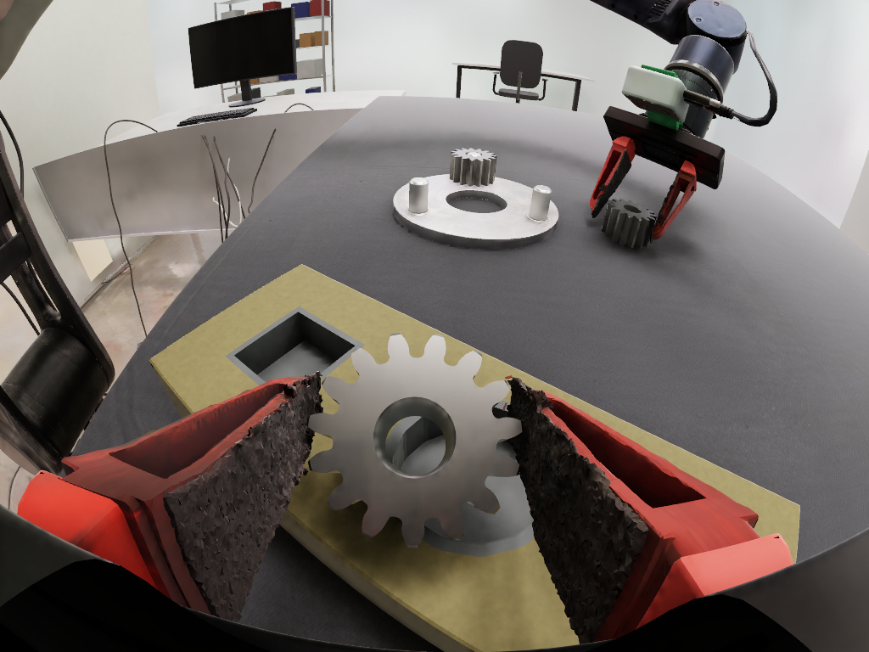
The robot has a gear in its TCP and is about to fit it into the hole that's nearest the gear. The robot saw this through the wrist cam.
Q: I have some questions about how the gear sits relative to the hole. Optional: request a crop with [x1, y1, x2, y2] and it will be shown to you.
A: [230, 182, 700, 652]
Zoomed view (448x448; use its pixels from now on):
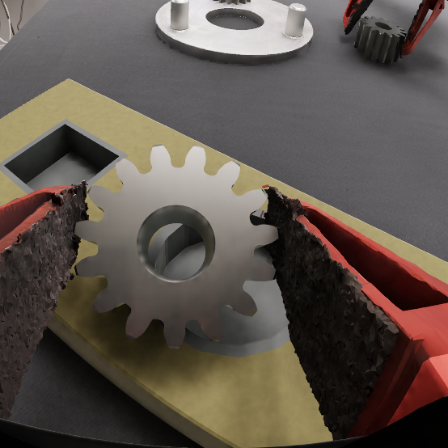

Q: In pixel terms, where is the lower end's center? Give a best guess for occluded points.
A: (176, 251)

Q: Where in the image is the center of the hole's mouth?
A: (233, 271)

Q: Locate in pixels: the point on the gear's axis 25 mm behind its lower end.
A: (176, 243)

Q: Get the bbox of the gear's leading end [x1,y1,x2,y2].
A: [97, 174, 256, 331]

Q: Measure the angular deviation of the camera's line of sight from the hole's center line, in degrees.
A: 31.1°

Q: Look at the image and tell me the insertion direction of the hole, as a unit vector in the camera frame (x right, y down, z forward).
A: [-0.04, 0.77, 0.64]

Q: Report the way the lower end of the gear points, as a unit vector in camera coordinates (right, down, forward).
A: [-0.04, 0.35, 0.94]

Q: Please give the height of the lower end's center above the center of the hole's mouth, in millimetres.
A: 11.2 mm

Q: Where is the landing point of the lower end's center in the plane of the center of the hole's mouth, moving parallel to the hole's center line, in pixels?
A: (176, 272)

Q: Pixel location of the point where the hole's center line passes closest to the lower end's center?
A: (238, 249)

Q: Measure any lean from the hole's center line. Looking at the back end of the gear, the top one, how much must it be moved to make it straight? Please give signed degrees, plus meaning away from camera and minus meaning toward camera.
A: +29.3°

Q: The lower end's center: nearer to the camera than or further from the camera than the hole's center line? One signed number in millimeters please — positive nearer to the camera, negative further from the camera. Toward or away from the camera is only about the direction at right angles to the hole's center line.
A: 2.5

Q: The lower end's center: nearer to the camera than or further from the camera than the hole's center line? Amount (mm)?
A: nearer, 2.5 mm

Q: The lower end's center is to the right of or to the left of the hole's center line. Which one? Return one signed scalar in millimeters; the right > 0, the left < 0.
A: -16.0

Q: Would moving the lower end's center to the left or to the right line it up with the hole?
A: right

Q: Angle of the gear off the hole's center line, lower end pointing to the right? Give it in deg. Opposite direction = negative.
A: -3.7

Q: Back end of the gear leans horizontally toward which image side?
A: Right

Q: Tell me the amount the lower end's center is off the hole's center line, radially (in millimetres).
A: 16.2 mm
